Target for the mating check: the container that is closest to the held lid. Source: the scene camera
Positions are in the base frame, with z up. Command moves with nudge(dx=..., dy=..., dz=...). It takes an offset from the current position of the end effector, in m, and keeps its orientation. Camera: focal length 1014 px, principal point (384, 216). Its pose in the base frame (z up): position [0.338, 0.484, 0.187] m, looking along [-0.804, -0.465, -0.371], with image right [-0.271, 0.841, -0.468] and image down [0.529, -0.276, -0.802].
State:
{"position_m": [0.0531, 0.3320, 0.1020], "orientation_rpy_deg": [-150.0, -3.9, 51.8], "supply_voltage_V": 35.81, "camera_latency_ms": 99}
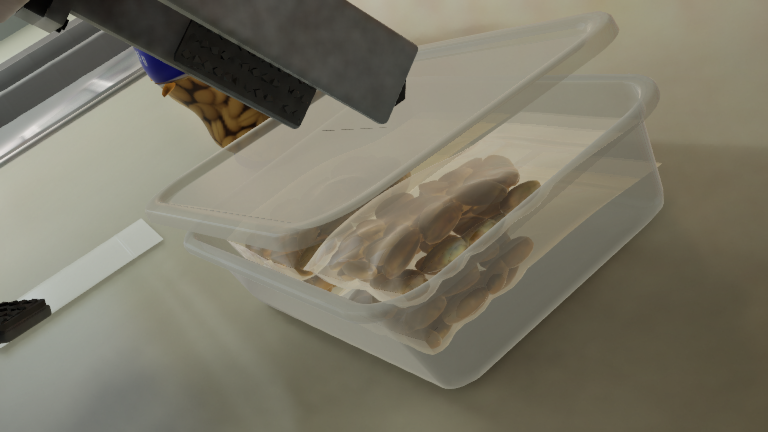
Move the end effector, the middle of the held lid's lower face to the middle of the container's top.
nudge(dx=-0.0003, dy=0.0048, dz=-0.0157)

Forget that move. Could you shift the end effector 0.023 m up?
nudge(dx=0.0000, dy=0.0000, dz=0.0230)
